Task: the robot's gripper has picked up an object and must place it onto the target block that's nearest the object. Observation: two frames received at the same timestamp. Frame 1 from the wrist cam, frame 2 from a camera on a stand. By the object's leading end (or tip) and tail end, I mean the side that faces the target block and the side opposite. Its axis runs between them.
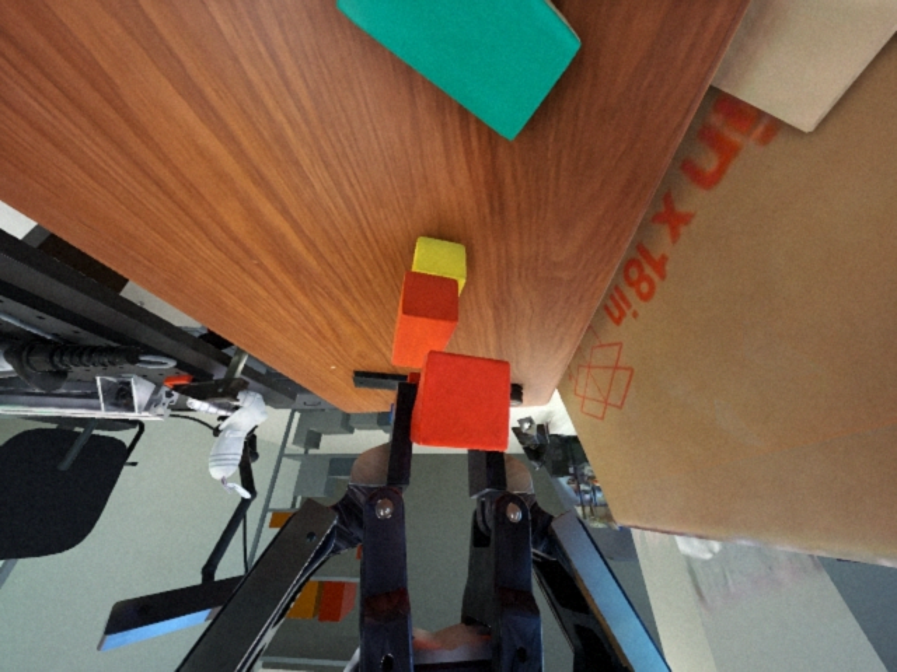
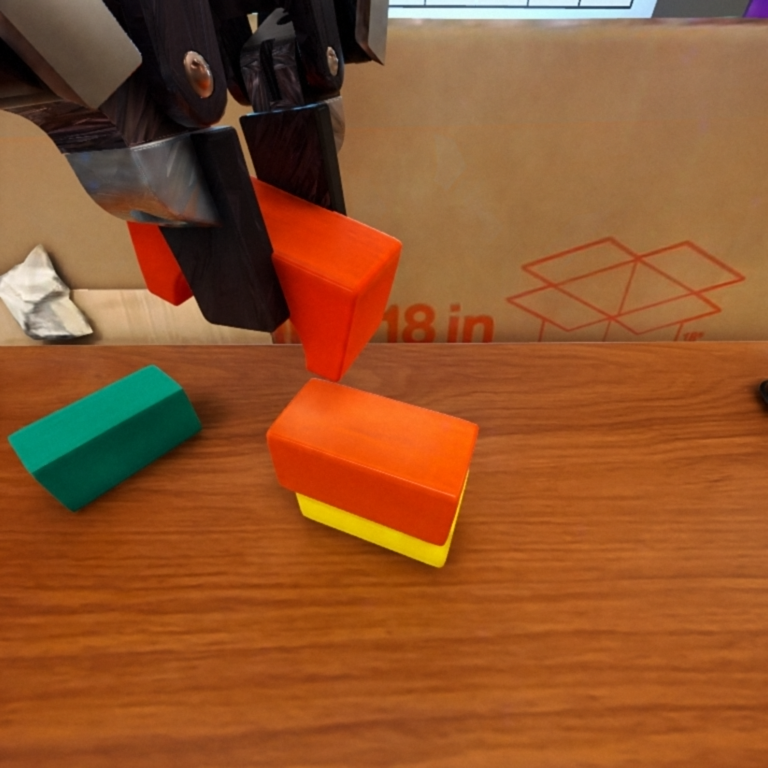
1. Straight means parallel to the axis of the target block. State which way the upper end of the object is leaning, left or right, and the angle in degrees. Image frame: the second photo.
Right, 11 degrees
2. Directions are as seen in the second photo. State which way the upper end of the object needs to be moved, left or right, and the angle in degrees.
Left, 11 degrees
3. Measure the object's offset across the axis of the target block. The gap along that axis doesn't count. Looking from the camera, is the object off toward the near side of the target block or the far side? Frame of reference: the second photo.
Far side
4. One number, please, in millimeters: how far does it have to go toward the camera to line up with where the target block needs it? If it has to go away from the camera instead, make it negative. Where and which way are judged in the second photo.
+26.6 mm
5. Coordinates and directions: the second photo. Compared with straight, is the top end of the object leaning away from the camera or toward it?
Toward
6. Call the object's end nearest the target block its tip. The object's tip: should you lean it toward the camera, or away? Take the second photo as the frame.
toward
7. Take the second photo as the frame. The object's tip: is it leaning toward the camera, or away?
away
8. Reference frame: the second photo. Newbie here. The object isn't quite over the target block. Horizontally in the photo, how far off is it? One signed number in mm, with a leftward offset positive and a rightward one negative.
+25.5 mm
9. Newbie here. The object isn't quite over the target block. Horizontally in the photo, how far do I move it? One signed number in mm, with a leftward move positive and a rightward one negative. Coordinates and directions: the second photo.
-25.5 mm
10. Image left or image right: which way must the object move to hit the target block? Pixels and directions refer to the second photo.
Image right
